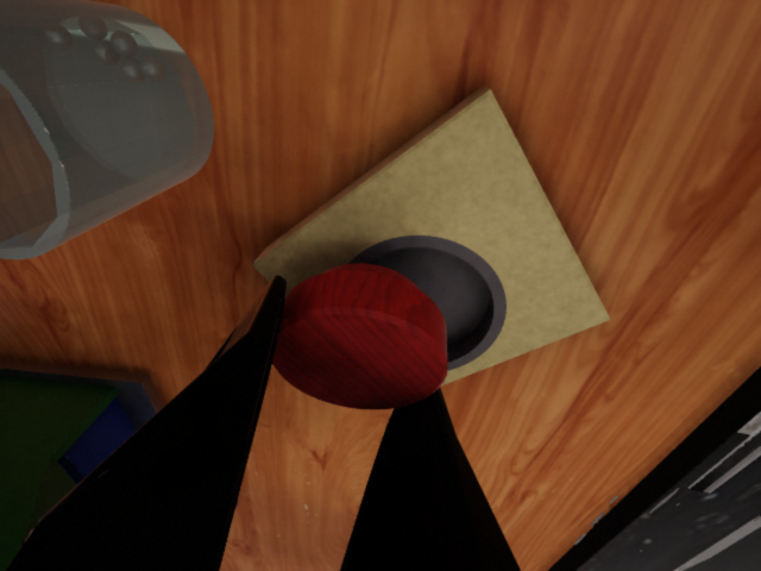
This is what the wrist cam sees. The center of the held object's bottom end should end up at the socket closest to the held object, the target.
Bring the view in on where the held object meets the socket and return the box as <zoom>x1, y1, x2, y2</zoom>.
<zoom>250, 40, 650, 440</zoom>
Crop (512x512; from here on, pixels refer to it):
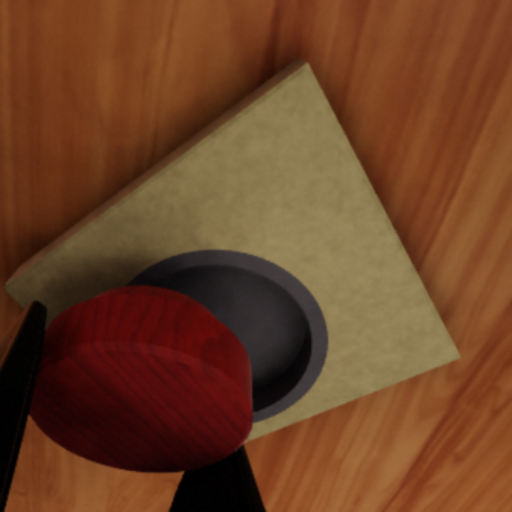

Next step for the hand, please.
Swing the held object's tail end 12 deg towards the camera, pivoting on its leading end. Shift the held object 20.5 mm right and 8.4 mm away from the camera. Then push it straight in.
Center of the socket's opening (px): [213, 349]
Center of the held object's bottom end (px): [149, 341]
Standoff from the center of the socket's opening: 11.4 mm
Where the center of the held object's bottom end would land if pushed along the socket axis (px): [154, 320]
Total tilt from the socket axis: 12 deg
